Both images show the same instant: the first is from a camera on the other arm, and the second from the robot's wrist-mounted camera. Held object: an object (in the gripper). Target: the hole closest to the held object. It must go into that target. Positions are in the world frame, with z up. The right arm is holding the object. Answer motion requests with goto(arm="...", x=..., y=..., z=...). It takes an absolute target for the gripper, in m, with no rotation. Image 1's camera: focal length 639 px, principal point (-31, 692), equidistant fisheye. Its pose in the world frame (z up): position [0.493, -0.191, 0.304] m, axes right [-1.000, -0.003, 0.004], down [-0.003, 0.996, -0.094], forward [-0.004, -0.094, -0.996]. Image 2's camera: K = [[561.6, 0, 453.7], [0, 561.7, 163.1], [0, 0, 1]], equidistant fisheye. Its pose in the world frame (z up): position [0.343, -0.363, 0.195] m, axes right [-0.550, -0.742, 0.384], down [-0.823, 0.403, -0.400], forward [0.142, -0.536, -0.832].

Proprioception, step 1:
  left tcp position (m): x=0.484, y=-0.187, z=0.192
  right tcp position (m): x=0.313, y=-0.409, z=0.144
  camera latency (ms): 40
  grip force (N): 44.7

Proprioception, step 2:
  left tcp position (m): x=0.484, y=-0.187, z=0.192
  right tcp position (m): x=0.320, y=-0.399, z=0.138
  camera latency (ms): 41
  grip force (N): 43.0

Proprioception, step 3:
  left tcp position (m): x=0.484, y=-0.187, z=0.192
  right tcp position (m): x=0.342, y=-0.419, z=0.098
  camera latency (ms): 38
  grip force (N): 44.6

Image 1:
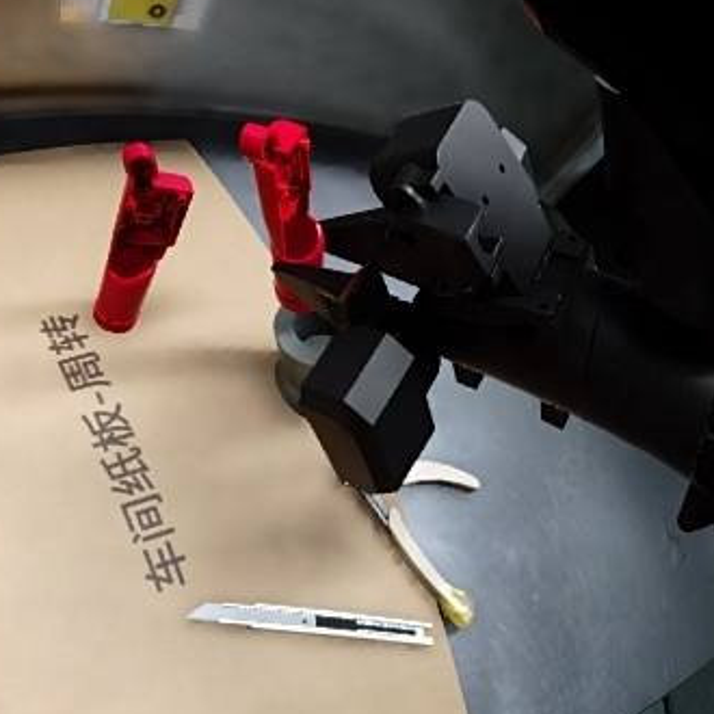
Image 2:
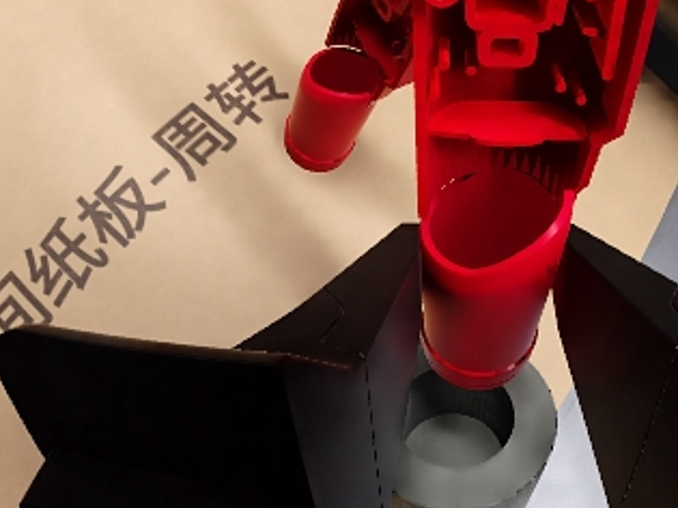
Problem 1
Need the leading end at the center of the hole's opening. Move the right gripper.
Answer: goto(arm="right", x=0.329, y=-0.407, z=0.089)
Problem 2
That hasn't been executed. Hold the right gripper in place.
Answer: goto(arm="right", x=0.342, y=-0.419, z=0.098)
